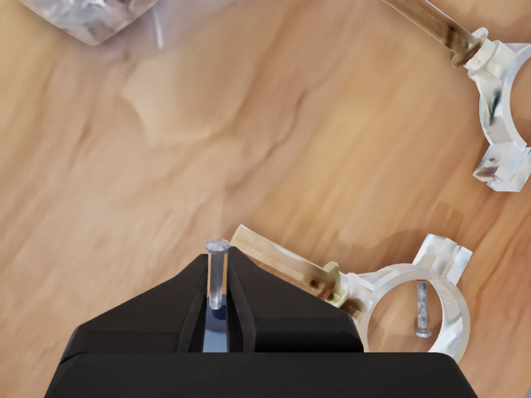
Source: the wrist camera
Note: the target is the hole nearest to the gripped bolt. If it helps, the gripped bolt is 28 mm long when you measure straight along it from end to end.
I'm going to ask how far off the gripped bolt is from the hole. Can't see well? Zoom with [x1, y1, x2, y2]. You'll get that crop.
[140, 230, 270, 360]
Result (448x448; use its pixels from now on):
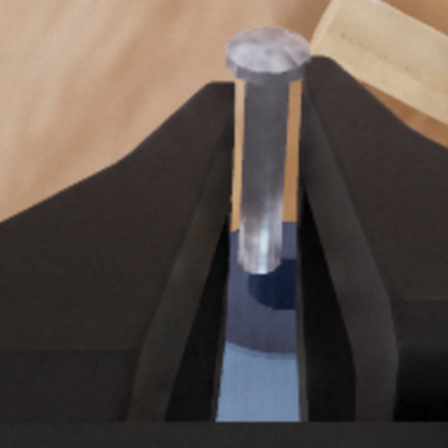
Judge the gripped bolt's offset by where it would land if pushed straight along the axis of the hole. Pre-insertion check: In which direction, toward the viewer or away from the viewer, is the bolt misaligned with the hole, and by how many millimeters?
Toward the viewer, 4.7 mm
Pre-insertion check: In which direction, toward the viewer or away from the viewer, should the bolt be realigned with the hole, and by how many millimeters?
Away from the viewer, 4.7 mm
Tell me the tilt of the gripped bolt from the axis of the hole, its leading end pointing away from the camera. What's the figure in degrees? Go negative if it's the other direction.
+2
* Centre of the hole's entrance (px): [286, 283]
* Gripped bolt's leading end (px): [259, 259]
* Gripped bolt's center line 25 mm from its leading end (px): [268, 62]
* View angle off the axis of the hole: 51°
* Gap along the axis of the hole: 7.0 mm
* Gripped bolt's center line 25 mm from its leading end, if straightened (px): [266, 56]
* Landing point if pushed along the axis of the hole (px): [257, 311]
